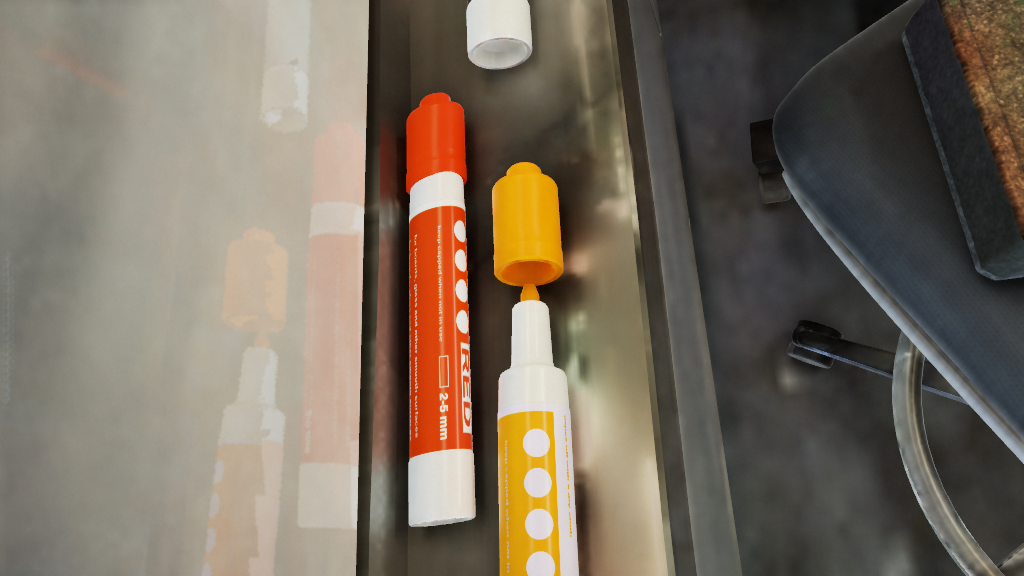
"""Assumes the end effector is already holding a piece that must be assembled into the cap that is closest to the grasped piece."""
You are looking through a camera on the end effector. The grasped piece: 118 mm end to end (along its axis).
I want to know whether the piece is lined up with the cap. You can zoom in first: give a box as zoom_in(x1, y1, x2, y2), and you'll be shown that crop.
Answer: zoom_in(440, 240, 610, 410)
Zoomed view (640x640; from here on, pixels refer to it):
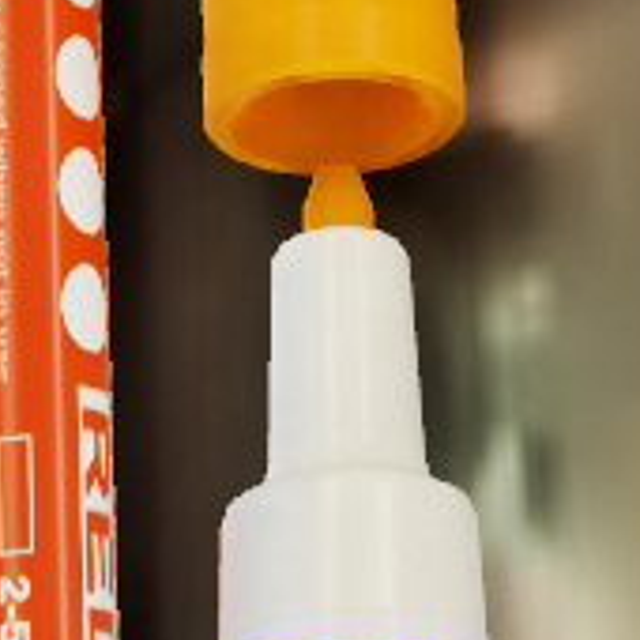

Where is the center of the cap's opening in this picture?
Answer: (335,124)

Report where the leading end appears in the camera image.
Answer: (337,168)

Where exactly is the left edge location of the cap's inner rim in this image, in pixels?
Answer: (232,129)

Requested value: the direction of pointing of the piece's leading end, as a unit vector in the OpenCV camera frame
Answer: [-0.02, -0.90, 0.44]

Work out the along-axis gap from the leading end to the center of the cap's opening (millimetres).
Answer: 1.8 mm

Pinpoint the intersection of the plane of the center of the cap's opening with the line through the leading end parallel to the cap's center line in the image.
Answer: (335,144)

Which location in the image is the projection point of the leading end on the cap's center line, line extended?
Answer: (336,149)

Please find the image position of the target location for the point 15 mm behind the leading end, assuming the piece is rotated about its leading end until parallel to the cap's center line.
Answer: (347,373)

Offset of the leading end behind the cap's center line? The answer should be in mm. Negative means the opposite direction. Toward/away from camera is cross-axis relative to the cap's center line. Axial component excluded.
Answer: +3.4

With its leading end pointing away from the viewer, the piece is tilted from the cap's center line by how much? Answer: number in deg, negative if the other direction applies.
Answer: +3.2

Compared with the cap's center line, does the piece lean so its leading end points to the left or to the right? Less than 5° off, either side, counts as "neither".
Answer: neither

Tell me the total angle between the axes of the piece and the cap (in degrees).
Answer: 3.2°
